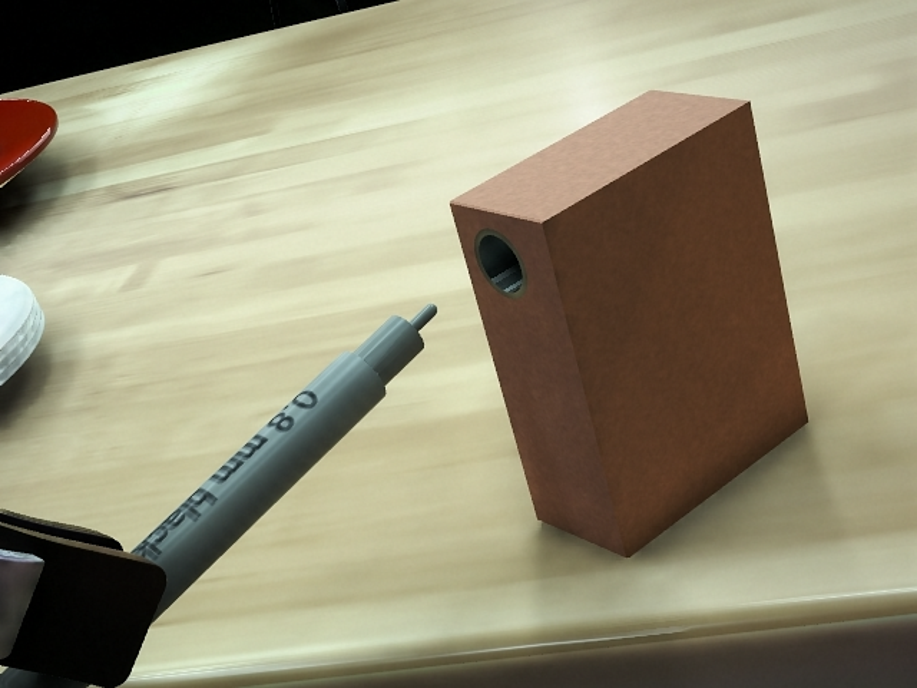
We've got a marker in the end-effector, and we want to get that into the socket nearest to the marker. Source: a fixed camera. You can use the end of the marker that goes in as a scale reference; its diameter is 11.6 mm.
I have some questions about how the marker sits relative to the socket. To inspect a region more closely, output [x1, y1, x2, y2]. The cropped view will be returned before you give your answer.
[270, 110, 590, 430]
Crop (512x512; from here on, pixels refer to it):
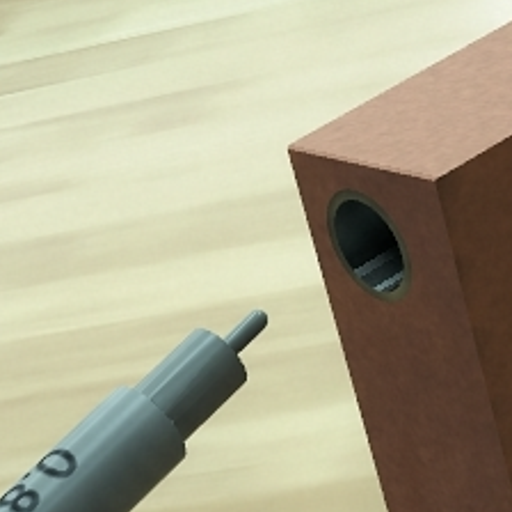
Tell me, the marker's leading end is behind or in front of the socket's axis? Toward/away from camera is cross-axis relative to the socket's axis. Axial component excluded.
behind
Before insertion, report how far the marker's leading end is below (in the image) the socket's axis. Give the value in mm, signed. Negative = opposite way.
0.6
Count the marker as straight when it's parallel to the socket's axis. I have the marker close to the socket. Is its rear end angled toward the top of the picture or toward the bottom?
Bottom
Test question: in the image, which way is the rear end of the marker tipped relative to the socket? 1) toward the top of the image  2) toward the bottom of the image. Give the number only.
2
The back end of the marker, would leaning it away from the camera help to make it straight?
No
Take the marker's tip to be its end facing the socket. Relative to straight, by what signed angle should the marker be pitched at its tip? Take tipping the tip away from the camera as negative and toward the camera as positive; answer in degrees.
-4°
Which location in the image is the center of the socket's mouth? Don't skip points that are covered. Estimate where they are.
[368, 246]
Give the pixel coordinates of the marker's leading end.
[264, 313]
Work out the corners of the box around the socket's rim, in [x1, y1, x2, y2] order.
[334, 199, 403, 292]
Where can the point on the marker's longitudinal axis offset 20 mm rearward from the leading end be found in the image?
[153, 420]
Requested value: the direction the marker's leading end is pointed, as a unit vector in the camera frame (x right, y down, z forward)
[0.65, -0.64, 0.41]
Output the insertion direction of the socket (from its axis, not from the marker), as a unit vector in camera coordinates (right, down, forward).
[0.74, -0.46, 0.49]
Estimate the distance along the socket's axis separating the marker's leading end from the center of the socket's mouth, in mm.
16.2
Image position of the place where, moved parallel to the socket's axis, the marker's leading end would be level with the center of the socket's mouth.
[362, 255]
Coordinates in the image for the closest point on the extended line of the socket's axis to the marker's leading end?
[270, 304]
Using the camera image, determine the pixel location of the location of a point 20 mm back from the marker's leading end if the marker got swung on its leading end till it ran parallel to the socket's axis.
[137, 389]
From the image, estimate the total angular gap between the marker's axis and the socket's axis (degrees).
12
